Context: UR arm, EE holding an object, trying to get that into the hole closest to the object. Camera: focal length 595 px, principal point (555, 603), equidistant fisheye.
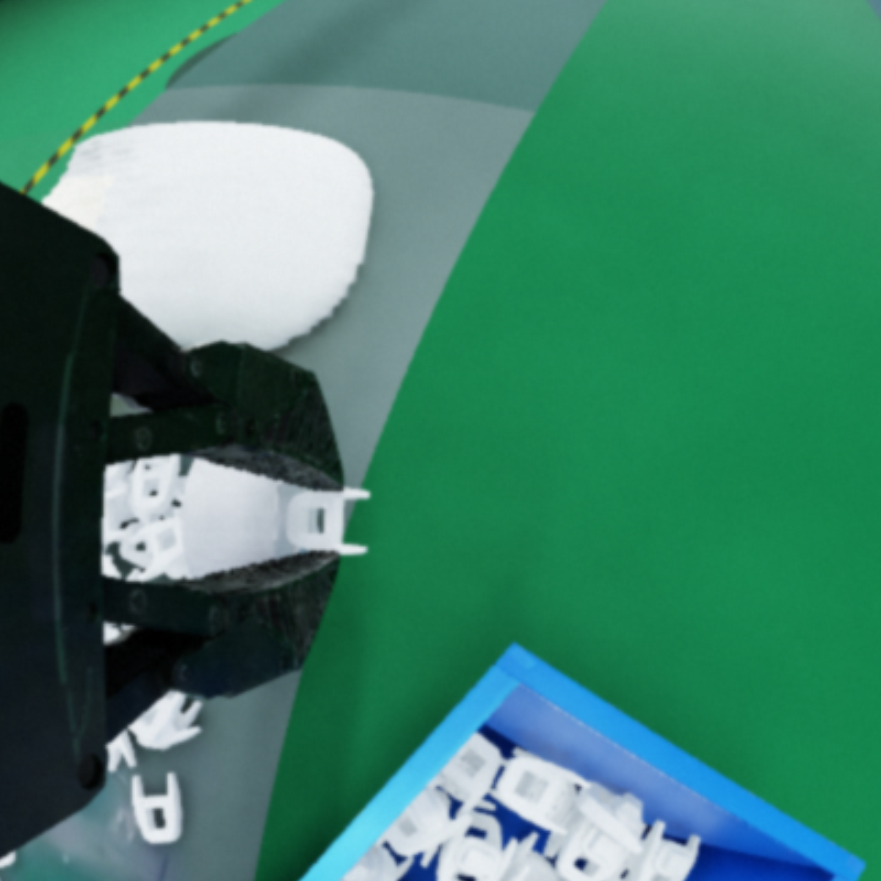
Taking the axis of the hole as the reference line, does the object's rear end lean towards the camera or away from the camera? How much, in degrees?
Towards, 16°
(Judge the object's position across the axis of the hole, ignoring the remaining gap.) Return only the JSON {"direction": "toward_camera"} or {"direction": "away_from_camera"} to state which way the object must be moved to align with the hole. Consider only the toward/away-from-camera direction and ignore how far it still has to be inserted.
{"direction": "away_from_camera"}
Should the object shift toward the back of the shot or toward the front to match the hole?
Toward the back
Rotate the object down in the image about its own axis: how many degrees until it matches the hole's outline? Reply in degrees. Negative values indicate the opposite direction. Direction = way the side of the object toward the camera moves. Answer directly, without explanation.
-18
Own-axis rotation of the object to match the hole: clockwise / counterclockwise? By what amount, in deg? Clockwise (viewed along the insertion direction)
Clockwise, 18°
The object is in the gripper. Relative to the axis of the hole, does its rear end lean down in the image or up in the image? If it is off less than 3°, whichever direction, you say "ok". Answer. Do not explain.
ok
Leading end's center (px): (290, 520)
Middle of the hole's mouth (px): (299, 519)
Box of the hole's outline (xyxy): [291, 481, 307, 556]
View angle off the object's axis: 57°
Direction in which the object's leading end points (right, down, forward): [-0.99, -0.07, 0.12]
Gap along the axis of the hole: 1 mm
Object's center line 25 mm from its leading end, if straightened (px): (357, 522)
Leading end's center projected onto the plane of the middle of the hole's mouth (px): (287, 520)
